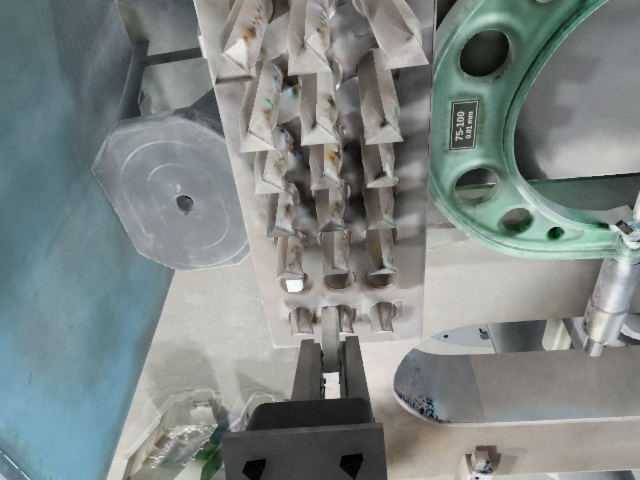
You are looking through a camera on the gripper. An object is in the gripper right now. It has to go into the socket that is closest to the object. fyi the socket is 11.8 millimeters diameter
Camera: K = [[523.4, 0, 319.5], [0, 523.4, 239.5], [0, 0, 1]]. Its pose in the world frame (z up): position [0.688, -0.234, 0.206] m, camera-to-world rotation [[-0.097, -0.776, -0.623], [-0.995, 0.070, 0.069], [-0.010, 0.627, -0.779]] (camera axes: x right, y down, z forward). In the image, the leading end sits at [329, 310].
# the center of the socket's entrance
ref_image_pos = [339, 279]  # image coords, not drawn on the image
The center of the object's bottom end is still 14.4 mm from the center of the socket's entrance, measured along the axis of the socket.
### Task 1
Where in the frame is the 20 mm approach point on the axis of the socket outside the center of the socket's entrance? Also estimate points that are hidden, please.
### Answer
[340, 317]
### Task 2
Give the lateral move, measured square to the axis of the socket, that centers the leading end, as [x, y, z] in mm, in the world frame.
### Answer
[1.8, -3.9, 0.0]
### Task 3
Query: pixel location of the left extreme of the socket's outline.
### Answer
[323, 279]
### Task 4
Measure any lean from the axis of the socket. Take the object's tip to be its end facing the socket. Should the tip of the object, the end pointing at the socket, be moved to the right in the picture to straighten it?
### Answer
Yes
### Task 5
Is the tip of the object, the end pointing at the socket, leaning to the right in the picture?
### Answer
No
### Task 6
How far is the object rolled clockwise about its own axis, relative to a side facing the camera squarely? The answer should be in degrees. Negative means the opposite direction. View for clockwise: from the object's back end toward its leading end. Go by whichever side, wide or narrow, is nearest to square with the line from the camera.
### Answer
-4
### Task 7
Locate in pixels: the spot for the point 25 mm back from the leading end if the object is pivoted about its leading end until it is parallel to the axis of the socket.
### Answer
[330, 365]
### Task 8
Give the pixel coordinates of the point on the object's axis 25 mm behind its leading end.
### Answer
[332, 372]
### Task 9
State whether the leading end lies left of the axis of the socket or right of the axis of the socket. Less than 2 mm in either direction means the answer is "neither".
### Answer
left
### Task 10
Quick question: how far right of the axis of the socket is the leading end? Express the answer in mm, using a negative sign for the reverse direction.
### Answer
-4
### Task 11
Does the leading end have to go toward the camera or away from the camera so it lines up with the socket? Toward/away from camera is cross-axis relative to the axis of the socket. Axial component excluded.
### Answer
toward
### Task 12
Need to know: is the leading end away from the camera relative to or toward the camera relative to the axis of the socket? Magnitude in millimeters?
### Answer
away, 2 mm
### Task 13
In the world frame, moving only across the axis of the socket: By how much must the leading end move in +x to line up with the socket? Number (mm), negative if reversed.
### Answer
2
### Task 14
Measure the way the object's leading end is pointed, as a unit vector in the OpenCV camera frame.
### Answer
[-0.02, -0.75, 0.66]
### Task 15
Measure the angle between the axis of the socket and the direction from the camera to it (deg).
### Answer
43°
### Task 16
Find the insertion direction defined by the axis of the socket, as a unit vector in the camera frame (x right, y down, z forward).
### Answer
[0.01, -0.63, 0.78]
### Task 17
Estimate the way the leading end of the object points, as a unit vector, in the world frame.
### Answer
[0.18, 0.01, -0.98]
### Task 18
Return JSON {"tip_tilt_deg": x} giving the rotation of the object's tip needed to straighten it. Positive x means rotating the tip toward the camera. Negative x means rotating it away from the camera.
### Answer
{"tip_tilt_deg": -10}
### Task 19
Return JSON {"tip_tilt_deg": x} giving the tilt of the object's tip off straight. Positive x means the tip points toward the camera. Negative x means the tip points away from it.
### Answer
{"tip_tilt_deg": 10}
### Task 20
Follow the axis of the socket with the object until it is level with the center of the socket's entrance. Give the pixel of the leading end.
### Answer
[329, 283]
